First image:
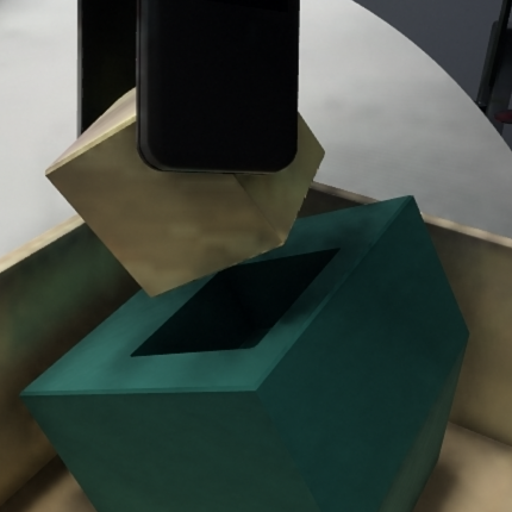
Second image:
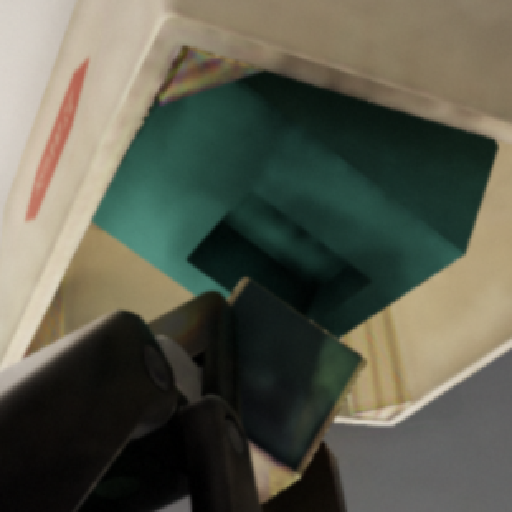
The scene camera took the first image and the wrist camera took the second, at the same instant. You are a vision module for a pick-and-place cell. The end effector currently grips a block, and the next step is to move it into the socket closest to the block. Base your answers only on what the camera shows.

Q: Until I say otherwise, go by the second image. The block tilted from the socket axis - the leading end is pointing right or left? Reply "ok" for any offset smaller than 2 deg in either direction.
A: right
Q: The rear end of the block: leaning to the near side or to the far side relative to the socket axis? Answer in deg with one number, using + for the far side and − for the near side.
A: 8
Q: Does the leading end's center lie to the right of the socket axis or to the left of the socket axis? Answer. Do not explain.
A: right
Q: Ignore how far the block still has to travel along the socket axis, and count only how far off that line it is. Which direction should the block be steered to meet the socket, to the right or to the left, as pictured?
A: It should be steered to the left.
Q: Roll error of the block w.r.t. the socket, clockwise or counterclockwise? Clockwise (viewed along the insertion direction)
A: counterclockwise
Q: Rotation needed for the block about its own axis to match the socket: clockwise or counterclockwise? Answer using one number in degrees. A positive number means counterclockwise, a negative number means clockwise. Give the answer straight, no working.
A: -11
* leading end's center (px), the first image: (242, 224)
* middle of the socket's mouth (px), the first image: (236, 301)
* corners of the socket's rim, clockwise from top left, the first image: (127, 357), (222, 267), (342, 247), (254, 348)
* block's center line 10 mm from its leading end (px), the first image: (208, 179)
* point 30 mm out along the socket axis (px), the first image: (161, 160)
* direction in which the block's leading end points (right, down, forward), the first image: [0.55, 0.74, 0.38]
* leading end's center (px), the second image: (286, 343)
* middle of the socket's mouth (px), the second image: (273, 269)
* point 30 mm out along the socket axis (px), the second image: (217, 374)
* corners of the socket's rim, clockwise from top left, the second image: (249, 188), (373, 281), (294, 338), (185, 259)
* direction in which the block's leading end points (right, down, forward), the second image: [0.52, -0.69, 0.50]
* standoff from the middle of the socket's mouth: 14.7 mm
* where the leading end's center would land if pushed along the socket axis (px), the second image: (309, 293)
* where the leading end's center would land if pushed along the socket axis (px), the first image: (277, 294)
